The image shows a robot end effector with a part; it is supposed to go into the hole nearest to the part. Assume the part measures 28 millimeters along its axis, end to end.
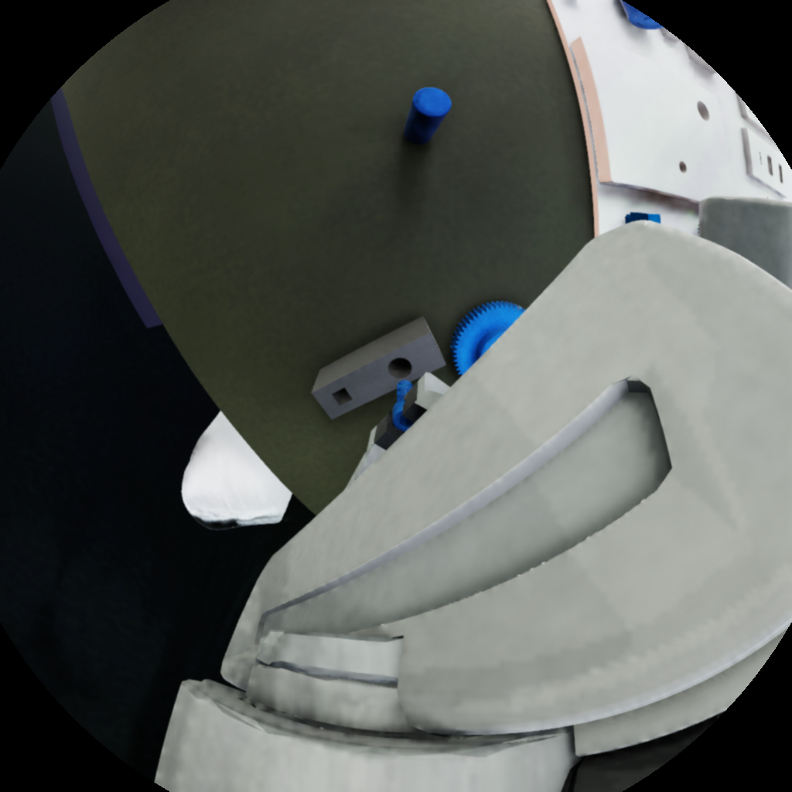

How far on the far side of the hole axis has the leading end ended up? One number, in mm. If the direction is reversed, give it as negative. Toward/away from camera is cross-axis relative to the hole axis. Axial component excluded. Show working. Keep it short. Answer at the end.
Leading end at (405, 386), hole at (399, 368)
Gap along the axis ≈ 17.4 mm
Pushed straight in, it lands at (402, 371)
Its miss has a component of 3.2 px further from the camera
Scale that way ≈ 1.65 px/mm
Offset = 3.2 / 1.65 = 1.9 mm
=> +1.9
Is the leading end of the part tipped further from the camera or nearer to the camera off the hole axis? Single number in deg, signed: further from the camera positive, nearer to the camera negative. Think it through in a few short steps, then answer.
If it were straight, the part would be seen about 29° from end-on
It's seen about 32° from end-on
Its tail end leans 32 - 29 = 3° further from the camera, so its leading end points nearer to the camera
=> -3
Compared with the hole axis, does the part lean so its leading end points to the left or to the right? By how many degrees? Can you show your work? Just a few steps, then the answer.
Leading end at (405, 386)
20 mm back along its center line: (406, 410)
If it were straight, that would be at (408, 408)
The difference has a component of 1.5 px to the left
At about 2.25 px/mm, that's 1.5 / 2.25 = 0.7 mm
Its tail end leans asin(0.7 / 20) = 2° that way, so its leading end points to the right
=> 2 degrees right
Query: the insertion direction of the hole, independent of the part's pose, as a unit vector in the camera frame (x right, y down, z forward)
[-0.05, -0.51, 0.86]
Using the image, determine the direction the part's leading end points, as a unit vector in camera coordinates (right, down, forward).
[-0.02, -0.55, 0.83]
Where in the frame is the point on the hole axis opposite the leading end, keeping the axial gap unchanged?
(401, 383)
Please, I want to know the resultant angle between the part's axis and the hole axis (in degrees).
3
